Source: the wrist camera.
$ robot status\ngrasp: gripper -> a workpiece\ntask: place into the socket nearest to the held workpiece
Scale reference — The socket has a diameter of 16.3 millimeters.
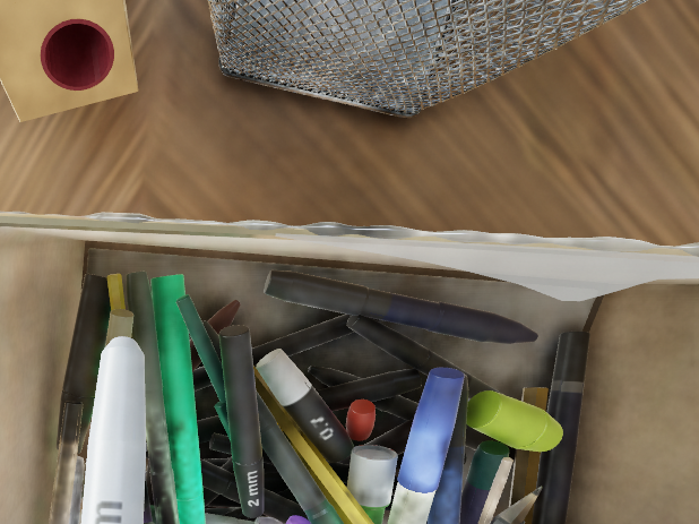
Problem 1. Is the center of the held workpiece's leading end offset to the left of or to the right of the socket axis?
right
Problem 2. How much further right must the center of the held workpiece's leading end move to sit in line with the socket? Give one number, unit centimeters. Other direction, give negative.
-0.28
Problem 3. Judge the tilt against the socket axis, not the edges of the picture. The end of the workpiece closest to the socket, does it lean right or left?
It leans right.
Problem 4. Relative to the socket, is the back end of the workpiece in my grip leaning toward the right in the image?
No
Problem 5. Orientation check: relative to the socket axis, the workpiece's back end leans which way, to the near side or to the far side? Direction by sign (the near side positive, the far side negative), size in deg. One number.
+1.2
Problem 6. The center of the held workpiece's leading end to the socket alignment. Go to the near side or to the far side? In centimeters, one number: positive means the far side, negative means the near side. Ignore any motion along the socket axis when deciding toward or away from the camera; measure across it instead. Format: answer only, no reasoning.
+0.68
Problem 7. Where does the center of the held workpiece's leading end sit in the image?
(123, 341)
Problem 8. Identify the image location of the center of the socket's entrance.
(77, 57)
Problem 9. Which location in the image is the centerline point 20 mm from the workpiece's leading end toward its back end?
(117, 437)
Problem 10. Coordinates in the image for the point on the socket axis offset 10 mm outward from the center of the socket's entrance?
(81, 89)
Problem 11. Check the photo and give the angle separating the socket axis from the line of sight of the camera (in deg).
39.9
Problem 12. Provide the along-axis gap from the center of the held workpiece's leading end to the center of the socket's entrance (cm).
7.99
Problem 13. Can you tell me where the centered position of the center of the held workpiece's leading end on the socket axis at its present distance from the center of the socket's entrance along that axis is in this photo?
(112, 355)
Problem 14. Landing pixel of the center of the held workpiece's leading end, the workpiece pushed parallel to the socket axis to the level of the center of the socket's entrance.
(85, 28)
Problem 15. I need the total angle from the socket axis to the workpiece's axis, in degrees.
9.8
